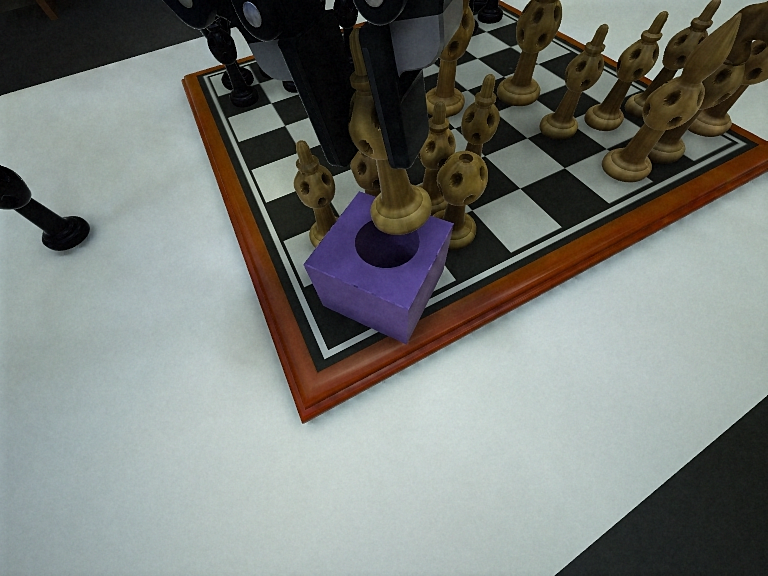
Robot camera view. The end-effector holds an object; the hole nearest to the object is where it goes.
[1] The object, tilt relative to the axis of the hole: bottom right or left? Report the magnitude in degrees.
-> right, 10.3°

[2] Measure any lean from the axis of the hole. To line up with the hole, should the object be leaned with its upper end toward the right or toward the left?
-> Its upper end should be leaned toward the right.

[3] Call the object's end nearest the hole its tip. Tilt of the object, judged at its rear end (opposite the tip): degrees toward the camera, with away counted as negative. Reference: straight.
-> -3.6°

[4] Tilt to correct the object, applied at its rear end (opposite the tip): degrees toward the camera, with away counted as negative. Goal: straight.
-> 3.6°

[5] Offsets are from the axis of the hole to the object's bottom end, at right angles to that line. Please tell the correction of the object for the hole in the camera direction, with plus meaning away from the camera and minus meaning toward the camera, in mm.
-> -7.6 mm

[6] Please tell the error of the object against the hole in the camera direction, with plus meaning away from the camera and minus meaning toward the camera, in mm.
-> +7.6 mm

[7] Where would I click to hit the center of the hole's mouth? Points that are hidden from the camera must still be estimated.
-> [387, 241]

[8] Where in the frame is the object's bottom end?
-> [401, 213]

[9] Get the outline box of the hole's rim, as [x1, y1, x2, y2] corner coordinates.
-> [354, 216, 419, 267]

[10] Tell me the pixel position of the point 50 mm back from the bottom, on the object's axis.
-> [374, 99]

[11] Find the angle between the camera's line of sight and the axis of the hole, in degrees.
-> 38.6°

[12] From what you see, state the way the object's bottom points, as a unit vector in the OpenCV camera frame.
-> [0.22, 0.54, 0.81]

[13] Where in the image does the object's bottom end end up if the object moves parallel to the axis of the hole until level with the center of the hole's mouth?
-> [401, 228]

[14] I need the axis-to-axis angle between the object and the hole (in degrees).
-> 10.9°
